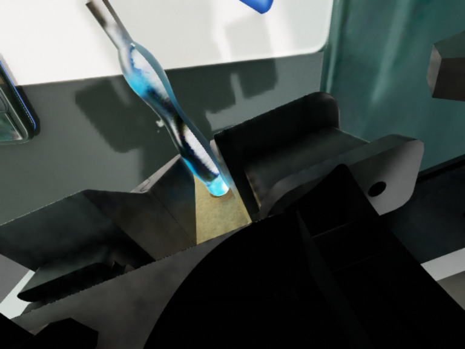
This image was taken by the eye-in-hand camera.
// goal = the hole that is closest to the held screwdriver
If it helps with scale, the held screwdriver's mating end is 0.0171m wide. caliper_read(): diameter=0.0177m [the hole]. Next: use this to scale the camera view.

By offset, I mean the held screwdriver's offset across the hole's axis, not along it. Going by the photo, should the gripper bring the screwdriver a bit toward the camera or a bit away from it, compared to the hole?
A bit away from the camera, 8.6 mm.
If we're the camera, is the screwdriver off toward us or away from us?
toward us
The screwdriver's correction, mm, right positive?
-1.7 mm
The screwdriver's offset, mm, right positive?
1.7 mm
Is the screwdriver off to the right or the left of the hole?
It's off to the right.
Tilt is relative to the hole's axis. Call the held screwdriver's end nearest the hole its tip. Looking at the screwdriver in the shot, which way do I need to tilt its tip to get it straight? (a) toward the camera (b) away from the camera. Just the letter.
a
